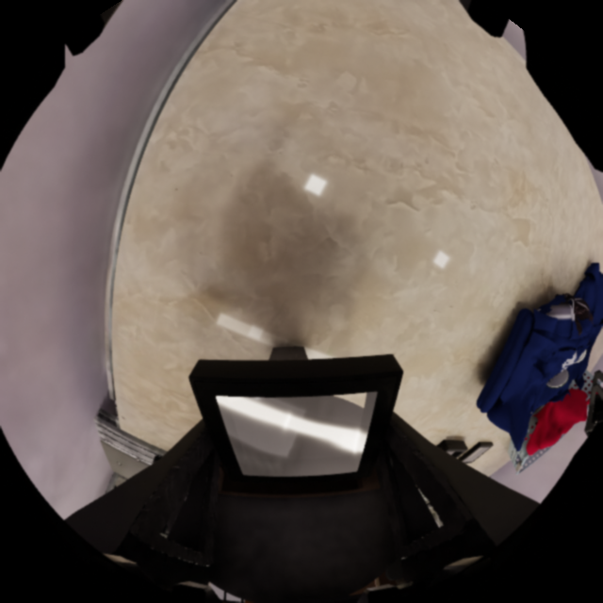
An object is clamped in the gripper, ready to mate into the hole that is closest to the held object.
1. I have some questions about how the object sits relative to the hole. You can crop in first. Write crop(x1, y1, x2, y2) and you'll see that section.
crop(150, 303, 450, 603)
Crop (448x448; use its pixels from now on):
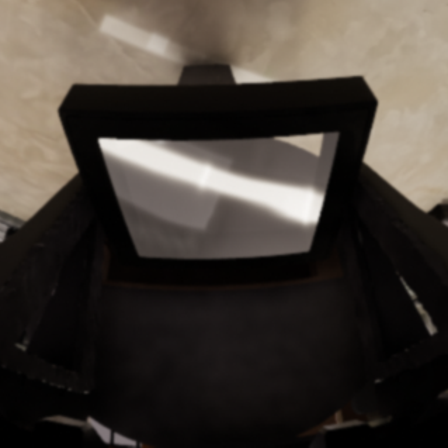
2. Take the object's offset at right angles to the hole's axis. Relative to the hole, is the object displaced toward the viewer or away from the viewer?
Away from the viewer
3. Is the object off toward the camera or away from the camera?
away from the camera
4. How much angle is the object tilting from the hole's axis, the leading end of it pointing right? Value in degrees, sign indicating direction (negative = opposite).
-1
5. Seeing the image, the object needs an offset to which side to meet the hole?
The left
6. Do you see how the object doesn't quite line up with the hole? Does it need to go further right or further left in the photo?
It needs to go further left.
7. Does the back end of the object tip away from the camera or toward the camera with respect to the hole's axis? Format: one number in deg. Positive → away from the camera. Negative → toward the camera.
+5
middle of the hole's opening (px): [205, 265]
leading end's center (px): [224, 256]
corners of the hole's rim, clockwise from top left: [102, 240], [310, 237], [318, 276], [95, 278]
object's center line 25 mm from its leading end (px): [222, 217]
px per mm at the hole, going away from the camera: 2.5
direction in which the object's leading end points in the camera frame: [0.02, 0.94, 0.35]
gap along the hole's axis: 3 mm
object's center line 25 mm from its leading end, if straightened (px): [222, 224]
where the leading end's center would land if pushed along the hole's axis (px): [224, 259]
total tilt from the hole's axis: 5°
